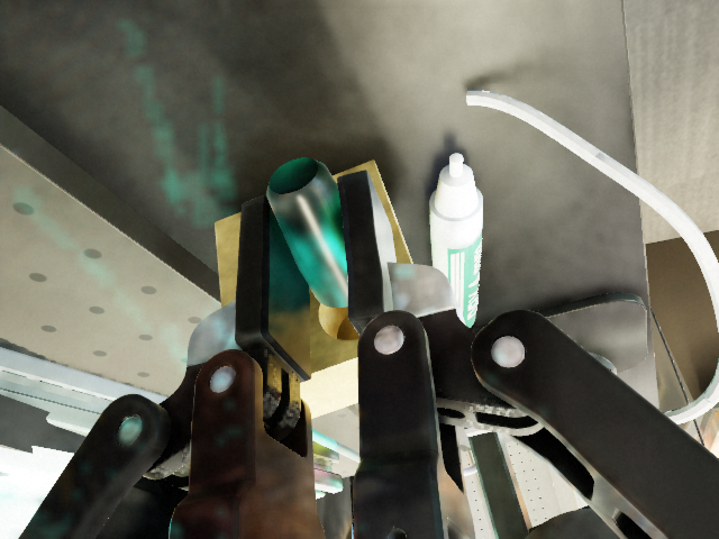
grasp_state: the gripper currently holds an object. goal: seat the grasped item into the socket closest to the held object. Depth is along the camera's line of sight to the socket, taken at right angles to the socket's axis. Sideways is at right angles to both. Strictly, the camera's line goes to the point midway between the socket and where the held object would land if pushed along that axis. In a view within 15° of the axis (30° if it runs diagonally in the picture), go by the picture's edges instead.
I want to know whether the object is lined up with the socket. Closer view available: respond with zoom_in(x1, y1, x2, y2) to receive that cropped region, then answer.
zoom_in(240, 150, 540, 450)
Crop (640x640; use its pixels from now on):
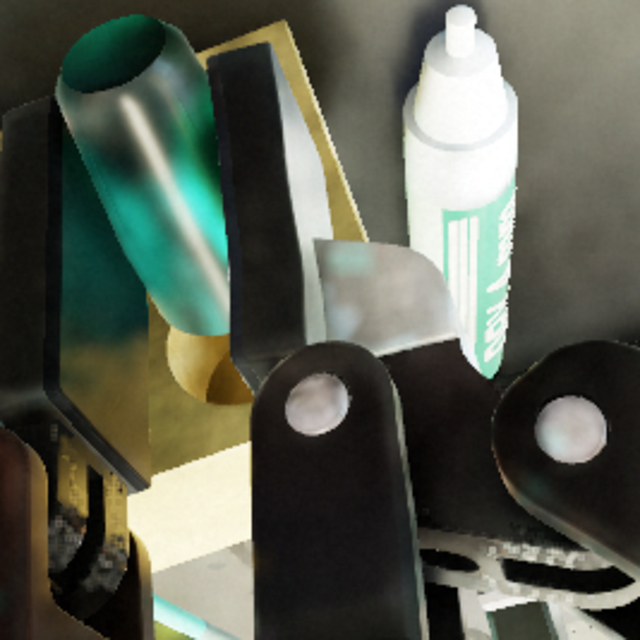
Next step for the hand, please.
Swing the object's rear end 7° towards the camera, pivoting on its leading end. Move the object 2.1 mm left and 1.6 mm towards the camera. Then slide it straight in.
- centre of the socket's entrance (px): (241, 334)
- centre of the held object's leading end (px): (226, 274)
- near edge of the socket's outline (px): (276, 393)
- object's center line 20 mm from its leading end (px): (160, 156)
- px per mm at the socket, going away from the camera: 6.7
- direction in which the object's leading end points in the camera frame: [0.33, 0.63, 0.70]
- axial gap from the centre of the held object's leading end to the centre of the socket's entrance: 10.0 mm
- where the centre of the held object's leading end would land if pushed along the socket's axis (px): (250, 317)
